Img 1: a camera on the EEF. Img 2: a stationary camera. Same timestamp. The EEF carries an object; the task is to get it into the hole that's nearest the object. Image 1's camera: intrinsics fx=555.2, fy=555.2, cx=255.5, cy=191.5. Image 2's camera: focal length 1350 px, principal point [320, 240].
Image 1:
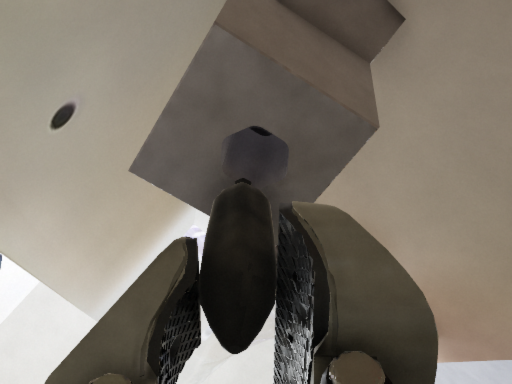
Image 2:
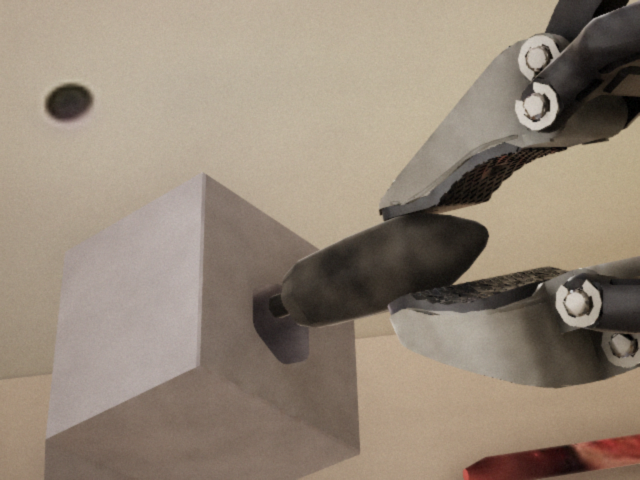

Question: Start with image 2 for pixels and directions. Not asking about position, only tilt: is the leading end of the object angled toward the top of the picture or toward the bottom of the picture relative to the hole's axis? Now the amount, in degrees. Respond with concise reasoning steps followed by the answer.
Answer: Leading end at [276, 307]
50 mm back along its center line: [456, 242]
If it were straight, that would be at [456, 218]
The difference has a component of 21.5 px toward the bottom of the picture
At about 4.84 px/mm, that's 21.5 / 4.84 = 4.4 mm
Its rear end leans asin(4.4 / 50) = 5° that way, so its leading end points toward the top of the picture
=> Up, 5°
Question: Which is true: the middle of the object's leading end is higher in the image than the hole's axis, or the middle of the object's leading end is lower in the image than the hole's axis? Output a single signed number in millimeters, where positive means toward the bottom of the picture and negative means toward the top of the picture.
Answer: -3.8
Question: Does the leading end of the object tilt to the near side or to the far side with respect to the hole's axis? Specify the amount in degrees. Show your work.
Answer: If it were straight, the object would be seen about 56° from end-on
It's seen about 52° from end-on
Its rear end leans 56 - 52 = 4° to the near side, so its leading end points to the far side
=> Far side, 4°
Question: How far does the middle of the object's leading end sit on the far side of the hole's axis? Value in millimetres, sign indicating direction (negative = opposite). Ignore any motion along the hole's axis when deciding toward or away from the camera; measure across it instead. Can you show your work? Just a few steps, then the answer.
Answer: Image 2: leading end at [276, 307], hole at [281, 323]
Image 1: leading end at [243, 185], hole at [254, 158]
Let g be the gap along the axis, d the offset away from image 2's camera, and s the offset downward in image 2
s ≈ -3.8 mm
In image 2 it looks 0.6 mm out along the axis: 0.83 g + 0.56 d = 0.6
In image 1 it looks 8.4 mm out along the axis: 0.52 g - 0.81 d - 0.29 s = 8.4
Solving: g = 4.7 mm, d = -6.0 mm
=> -6.0
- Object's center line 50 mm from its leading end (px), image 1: [236, 323]
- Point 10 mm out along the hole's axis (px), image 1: [250, 177]
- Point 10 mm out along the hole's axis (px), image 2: [314, 307]
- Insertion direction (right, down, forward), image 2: [-0.76, 0.39, 0.51]
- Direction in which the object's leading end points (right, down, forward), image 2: [-0.76, 0.29, 0.58]
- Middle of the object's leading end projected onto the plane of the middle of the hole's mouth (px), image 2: [261, 314]
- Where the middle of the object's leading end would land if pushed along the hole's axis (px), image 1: [245, 177]
